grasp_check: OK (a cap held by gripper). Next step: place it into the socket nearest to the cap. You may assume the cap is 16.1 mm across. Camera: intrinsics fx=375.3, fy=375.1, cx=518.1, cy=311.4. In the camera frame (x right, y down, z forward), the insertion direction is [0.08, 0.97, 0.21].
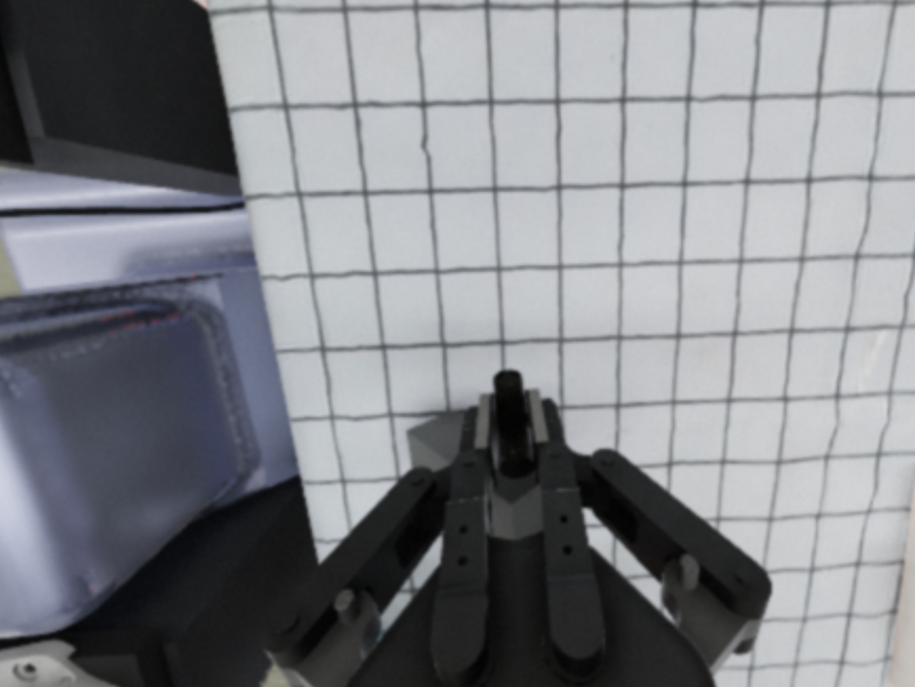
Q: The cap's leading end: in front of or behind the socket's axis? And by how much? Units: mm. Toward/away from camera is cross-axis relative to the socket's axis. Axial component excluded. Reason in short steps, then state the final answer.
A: Leading end at x=515, y=449, socket at x=517, y=466
Gap along the axis ≈ 5.1 mm
Pushed straight in, it lands at x=516, y=458
Its miss has a component of 8.1 px away from the viewer
Scale that way ≈ 1.19 px/mm
Offset = 8.1 / 1.19 = 6.8 mm
Answer: Behind, 6.8 mm

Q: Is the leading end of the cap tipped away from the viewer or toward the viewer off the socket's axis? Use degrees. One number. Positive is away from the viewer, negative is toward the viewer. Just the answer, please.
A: +10
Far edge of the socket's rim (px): x=516, y=456
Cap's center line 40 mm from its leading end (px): x=508, y=383
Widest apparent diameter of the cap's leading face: 32 px
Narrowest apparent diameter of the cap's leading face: 23 px
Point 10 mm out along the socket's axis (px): x=515, y=448
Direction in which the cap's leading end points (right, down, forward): [0.08, 0.92, 0.38]
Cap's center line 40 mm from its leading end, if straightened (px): x=508, y=376
